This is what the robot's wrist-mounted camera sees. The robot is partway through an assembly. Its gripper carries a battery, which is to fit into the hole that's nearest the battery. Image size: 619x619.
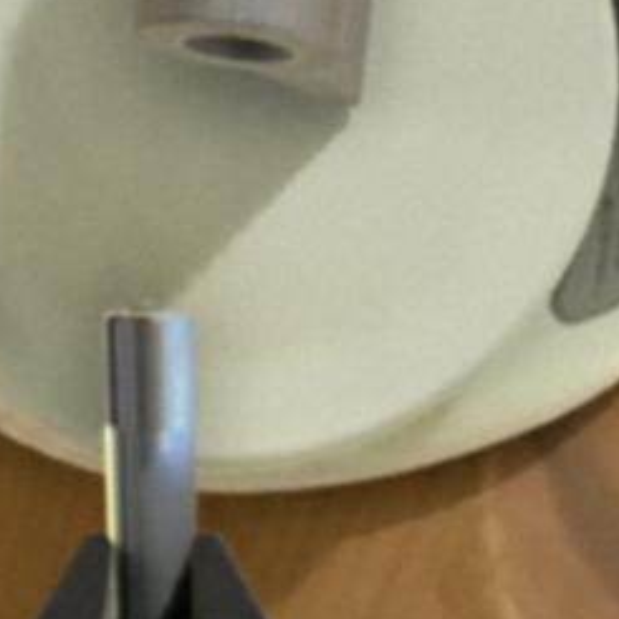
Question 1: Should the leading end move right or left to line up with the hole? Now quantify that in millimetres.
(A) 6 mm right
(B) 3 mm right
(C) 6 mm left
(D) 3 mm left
A
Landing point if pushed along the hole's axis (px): (178, 53)
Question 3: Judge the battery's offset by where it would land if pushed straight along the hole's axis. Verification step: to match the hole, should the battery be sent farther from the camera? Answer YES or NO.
NO
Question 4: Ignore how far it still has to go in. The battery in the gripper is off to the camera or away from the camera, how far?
Away from the camera, 6 mm.
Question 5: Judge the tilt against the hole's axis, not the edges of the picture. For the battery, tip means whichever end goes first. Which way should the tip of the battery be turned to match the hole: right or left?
Right
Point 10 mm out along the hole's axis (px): (224, 147)
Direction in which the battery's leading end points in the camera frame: [-0.01, -0.99, -0.10]
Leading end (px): (146, 302)
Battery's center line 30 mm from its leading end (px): (150, 575)
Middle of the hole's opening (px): (236, 49)
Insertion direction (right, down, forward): [0.13, -0.99, -0.10]
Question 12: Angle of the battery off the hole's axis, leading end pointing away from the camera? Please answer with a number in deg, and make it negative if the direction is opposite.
0
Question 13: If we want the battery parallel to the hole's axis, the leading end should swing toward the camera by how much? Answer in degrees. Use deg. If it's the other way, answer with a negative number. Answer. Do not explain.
0
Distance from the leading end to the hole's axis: 8 mm
